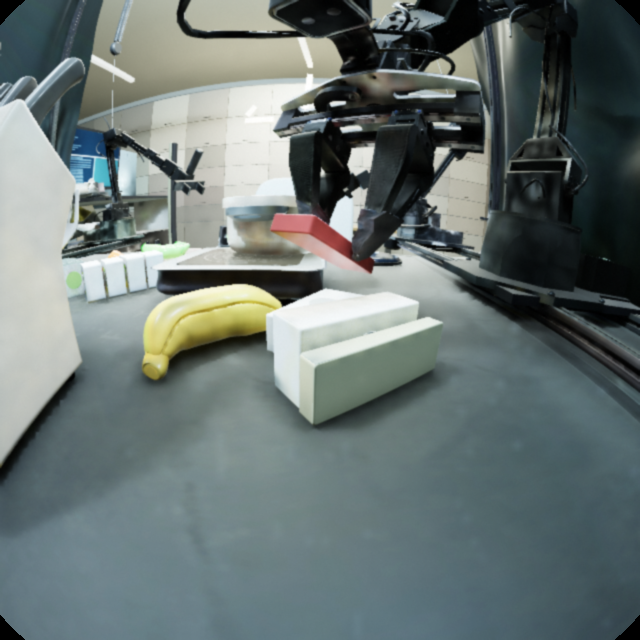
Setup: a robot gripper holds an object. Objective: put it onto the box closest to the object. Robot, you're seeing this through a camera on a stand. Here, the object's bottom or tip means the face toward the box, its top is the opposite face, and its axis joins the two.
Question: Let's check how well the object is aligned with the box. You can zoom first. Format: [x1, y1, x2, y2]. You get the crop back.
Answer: [240, 150, 420, 330]
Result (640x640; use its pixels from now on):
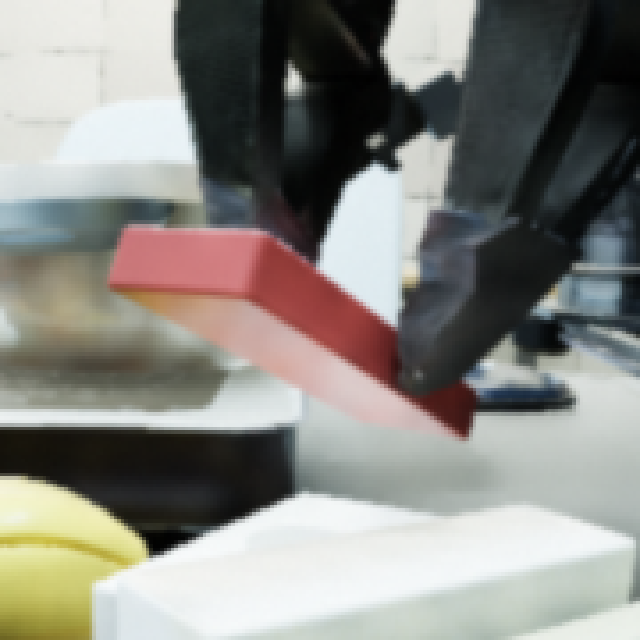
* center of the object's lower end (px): (313, 373)
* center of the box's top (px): (302, 541)
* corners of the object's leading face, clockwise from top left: (101, 286), (246, 298), (471, 442), (354, 421)
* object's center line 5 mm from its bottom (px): (321, 343)
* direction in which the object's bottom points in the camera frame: [-0.26, 0.97, 0.04]
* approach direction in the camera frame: [-0.04, 0.94, 0.34]

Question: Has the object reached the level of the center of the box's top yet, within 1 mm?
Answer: no
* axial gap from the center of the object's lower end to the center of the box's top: 28.9 mm
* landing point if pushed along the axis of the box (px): (305, 547)

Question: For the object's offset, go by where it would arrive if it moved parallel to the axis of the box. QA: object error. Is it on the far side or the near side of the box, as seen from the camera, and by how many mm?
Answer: Near side, 3.4 mm

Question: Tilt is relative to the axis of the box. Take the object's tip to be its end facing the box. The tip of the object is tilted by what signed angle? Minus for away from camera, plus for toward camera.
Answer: +18°

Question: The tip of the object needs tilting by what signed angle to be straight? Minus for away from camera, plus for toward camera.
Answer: -18°

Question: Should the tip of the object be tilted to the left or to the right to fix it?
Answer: The tip should be tilted to the right.

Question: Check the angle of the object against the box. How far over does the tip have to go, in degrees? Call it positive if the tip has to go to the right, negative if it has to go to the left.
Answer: +12°
